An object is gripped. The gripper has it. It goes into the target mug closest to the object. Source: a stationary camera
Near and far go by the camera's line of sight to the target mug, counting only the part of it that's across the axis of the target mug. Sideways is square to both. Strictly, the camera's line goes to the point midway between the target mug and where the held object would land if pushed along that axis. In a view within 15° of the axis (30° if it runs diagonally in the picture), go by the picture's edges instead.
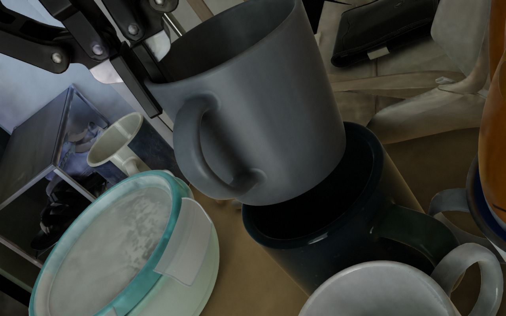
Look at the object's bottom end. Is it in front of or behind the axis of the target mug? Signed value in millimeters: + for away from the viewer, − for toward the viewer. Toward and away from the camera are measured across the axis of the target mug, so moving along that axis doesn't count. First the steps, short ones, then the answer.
Lower end at [285, 161], target mug at [305, 178]
Gap along the axis ≈ 14.9 mm
Pushed straight in, it lands at [298, 177]
Its miss has a component of 5.5 px away from the viewer
Scale that way ≈ 1.01 px/mm
Offset = 5.5 / 1.01 = 5.4 mm
Answer: 5.4
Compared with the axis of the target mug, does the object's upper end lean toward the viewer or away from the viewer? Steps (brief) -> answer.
If it were straight, the object would be seen about 55° from end-on
It's seen about 58° from end-on
Its upper end leans 58 - 55 = 3° away from the viewer, so its lower end points toward the viewer
Answer: away
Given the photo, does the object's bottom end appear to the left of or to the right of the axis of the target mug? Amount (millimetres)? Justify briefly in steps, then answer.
Lower end at [285, 161], target mug at [305, 178]
Gap along the axis ≈ 14.9 mm
Pushed straight in, it lands at [298, 177]
Its miss has a component of 5.3 px to the left
Scale that way ≈ 1.67 px/mm
Offset = 5.3 / 1.67 = 3.2 mm
Answer: left, 3.2 mm
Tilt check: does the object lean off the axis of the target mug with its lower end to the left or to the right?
left
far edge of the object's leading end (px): [266, 137]
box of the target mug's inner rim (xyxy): [246, 125, 373, 239]
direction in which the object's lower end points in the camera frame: [0.43, 0.76, 0.49]
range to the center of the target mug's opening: 28.6 cm
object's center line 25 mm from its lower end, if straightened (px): [262, 132]
